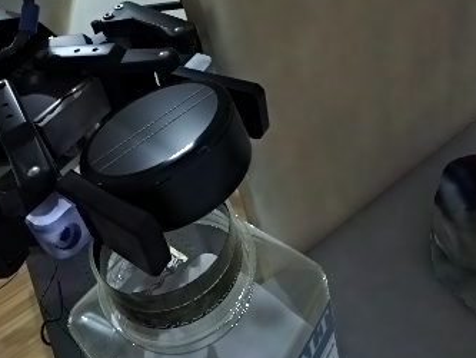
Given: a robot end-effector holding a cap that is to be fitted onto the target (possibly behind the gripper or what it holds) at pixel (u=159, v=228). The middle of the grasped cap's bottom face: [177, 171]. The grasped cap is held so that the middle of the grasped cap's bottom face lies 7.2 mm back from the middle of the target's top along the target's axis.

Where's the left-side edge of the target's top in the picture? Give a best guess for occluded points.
[88, 259]

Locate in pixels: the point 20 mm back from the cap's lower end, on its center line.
[152, 125]

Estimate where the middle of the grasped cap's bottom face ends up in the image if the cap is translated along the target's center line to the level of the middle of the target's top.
[182, 186]

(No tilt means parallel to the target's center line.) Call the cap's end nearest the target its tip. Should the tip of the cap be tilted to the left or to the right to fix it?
The tip should be tilted to the left.

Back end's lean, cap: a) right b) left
b

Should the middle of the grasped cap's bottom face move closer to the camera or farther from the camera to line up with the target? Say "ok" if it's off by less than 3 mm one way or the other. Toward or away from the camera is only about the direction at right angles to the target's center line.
Closer

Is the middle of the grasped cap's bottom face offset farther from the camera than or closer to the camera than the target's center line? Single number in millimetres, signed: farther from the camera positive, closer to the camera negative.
13.3

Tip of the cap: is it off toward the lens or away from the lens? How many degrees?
Toward the lens, 7°

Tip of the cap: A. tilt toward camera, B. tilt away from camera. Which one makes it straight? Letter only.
B

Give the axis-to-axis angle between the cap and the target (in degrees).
10 deg
